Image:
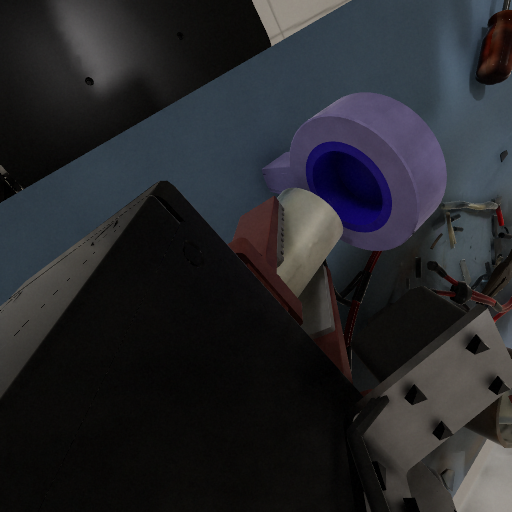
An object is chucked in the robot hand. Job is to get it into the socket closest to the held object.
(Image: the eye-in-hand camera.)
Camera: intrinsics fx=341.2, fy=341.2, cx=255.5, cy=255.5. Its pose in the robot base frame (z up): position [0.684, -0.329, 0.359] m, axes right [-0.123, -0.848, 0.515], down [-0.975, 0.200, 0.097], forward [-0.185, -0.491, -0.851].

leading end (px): (310, 214)
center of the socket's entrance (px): (344, 190)
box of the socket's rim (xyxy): [312, 151, 382, 224]
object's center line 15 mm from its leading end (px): (293, 237)
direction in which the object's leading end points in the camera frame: [0.59, -0.74, 0.32]
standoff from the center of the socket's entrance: 9.1 mm
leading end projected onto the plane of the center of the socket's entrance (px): (322, 204)
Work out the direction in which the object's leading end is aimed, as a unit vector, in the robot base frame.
[0.59, -0.80, -0.04]
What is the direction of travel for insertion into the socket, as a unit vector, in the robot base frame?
[0.42, -0.91, 0.00]
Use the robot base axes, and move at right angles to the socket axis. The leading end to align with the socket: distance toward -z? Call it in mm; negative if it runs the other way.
-18.7
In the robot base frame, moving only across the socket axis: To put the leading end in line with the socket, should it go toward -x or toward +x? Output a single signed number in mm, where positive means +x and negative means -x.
6.4
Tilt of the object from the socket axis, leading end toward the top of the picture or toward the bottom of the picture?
up
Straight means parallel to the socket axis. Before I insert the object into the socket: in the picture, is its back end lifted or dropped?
Dropped
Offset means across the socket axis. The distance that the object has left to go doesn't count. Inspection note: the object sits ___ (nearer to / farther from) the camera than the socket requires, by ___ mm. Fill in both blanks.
Farther from, 20.0 mm
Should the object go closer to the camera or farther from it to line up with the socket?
Closer
